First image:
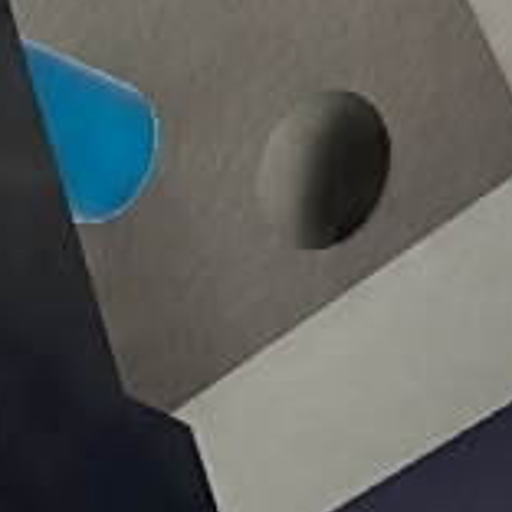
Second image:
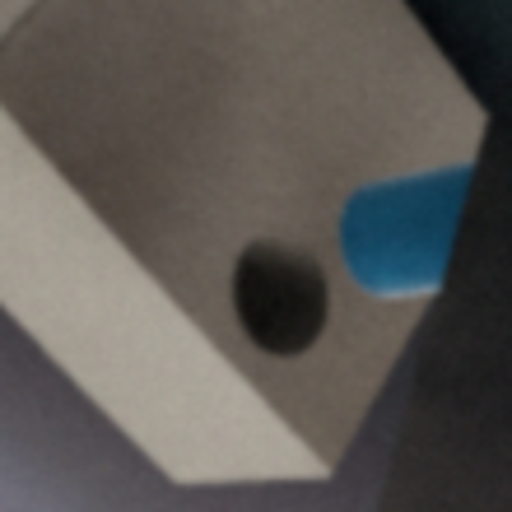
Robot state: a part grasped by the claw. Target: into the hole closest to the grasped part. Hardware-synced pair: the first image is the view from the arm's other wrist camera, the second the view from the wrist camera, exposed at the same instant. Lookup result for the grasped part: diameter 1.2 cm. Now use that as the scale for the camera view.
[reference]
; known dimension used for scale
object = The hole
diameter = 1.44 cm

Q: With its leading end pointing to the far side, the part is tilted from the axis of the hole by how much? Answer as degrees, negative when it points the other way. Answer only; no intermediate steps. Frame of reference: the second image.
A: -2.0

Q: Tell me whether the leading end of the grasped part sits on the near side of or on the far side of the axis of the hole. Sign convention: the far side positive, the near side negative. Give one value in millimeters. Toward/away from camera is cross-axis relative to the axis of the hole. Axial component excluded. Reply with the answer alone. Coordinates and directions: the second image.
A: -4.4

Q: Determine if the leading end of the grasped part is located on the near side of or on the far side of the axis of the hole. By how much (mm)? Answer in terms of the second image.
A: 4.4 mm to the near side

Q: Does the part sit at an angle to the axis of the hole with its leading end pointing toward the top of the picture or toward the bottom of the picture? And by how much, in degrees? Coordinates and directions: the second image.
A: 1.3 deg up

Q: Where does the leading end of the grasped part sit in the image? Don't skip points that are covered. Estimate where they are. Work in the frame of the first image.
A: (104, 154)

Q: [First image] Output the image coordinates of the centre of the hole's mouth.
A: (321, 169)

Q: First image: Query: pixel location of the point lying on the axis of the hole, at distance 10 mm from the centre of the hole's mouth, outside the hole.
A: (242, 139)

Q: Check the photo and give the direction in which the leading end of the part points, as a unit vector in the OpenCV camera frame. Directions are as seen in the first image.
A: [0.79, 0.31, 0.53]

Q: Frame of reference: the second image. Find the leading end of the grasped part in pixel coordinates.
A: (378, 240)

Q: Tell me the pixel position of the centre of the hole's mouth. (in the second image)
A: (281, 294)

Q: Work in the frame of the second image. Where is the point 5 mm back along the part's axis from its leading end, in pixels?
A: (414, 233)

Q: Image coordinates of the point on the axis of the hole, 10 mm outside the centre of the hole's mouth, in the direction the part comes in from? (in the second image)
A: (341, 283)

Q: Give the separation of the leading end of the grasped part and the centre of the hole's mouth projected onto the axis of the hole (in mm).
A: 21.2

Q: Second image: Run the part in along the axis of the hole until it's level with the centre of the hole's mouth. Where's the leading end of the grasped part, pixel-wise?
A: (246, 267)

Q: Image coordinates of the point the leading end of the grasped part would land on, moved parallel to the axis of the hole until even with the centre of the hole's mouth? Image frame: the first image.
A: (278, 216)
